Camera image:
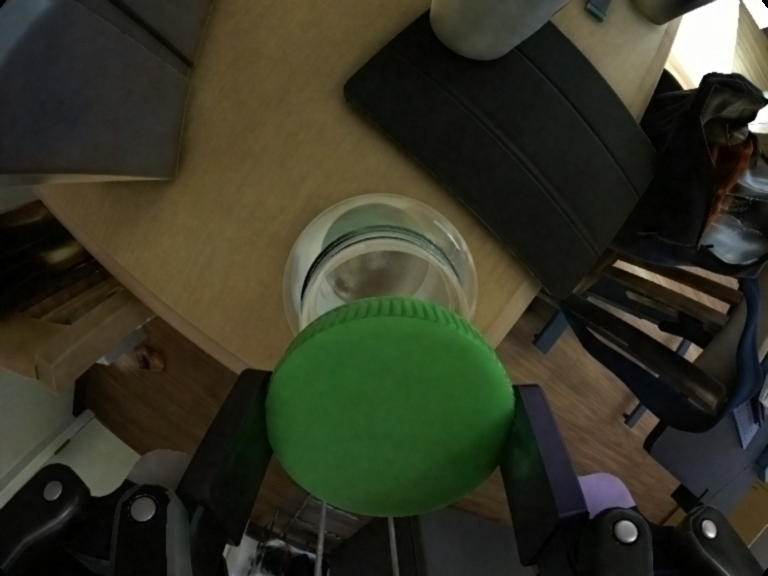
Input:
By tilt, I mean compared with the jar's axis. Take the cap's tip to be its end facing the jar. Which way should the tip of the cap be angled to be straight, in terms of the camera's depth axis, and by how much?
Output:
Toward the camera, 2.2°
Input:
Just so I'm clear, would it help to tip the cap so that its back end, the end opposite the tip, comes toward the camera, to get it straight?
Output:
No
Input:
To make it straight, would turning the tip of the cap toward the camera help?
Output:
Yes
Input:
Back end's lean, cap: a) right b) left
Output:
b
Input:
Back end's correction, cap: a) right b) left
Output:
a
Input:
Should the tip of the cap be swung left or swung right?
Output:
It should be swung left.
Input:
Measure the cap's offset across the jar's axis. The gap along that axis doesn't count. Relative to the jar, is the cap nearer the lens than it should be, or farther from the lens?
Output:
Farther
